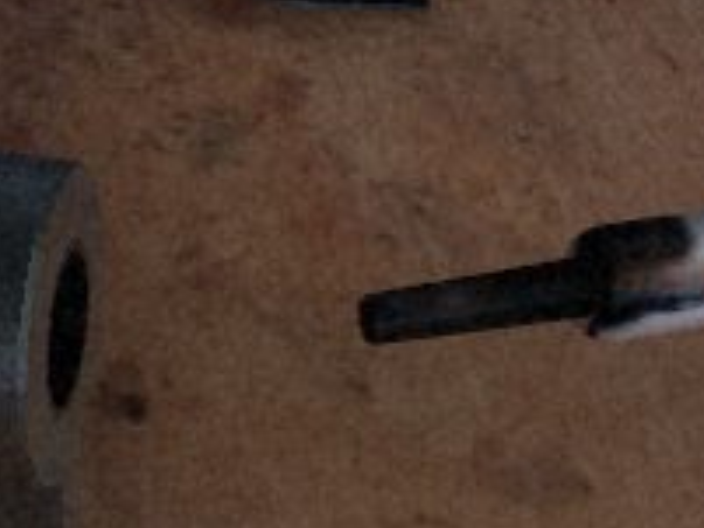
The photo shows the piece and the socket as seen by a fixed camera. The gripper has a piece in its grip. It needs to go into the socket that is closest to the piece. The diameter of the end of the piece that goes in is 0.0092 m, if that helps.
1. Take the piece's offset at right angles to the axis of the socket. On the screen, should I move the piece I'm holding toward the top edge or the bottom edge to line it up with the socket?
bottom
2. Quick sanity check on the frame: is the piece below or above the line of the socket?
Above
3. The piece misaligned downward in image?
No
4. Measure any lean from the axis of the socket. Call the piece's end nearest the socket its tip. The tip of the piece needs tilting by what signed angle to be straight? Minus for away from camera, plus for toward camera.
-16°
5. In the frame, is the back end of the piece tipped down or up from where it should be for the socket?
up
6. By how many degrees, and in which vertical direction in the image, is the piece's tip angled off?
16° down
